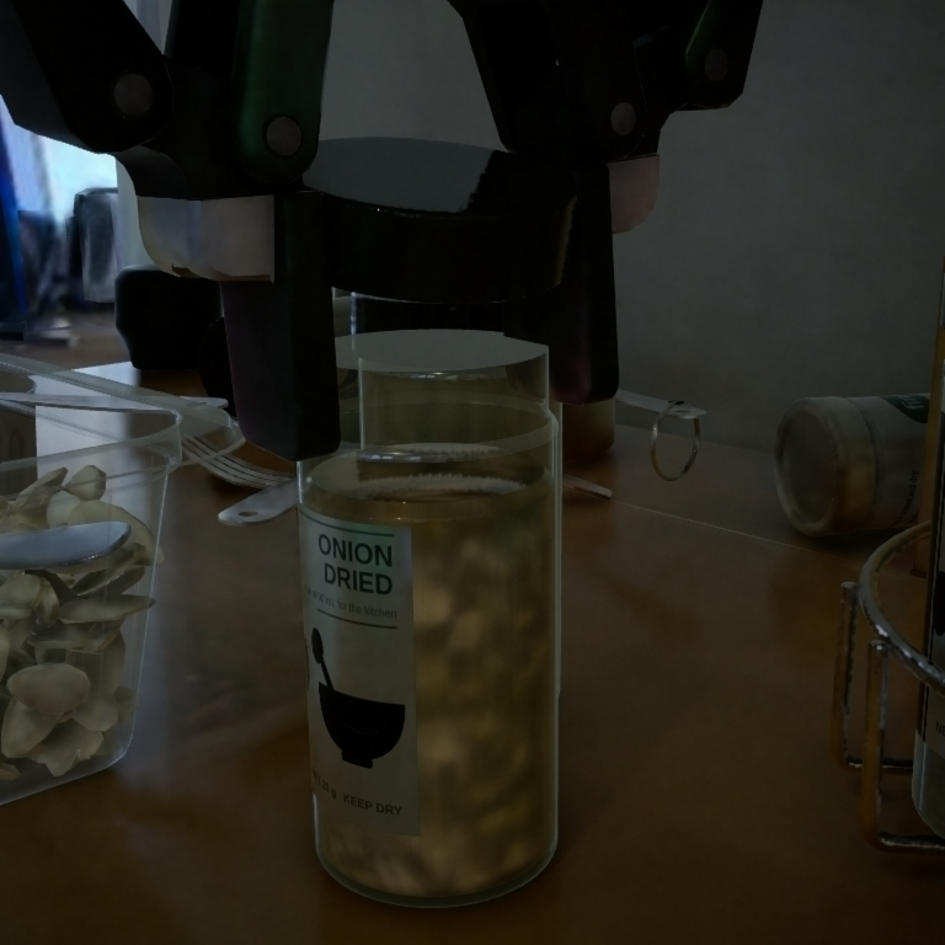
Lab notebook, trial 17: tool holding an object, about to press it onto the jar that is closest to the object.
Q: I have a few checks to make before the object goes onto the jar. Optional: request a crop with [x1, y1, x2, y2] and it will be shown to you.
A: [40, 0, 580, 540]
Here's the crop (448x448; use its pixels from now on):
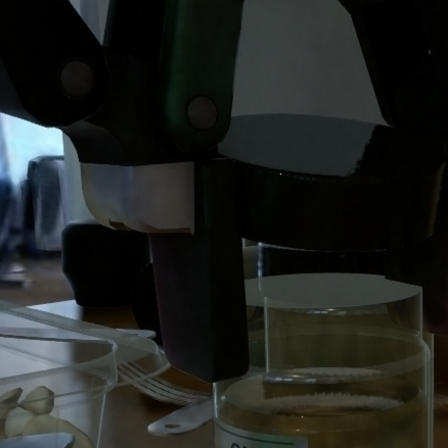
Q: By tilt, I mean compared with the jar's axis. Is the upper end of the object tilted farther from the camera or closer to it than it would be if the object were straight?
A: closer
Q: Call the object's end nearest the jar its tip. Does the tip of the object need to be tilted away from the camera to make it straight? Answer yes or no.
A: no
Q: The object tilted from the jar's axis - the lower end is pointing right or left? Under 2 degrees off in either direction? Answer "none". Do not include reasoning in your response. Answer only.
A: Left
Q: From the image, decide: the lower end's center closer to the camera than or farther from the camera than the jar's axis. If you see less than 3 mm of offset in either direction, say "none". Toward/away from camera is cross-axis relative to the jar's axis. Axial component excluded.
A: Closer
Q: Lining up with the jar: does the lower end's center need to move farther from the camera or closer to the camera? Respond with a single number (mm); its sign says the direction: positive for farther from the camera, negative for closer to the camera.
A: 9.8
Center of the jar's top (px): [319, 288]
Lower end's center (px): [314, 211]
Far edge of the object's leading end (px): [316, 177]
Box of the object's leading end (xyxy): [190, 176, 438, 252]
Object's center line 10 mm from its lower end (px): [319, 156]
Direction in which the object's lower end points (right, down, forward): [-0.10, 0.90, 0.43]
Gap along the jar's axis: 15.6 mm
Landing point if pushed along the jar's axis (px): [316, 296]
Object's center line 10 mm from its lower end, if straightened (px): [313, 154]
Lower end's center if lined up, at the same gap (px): [318, 205]
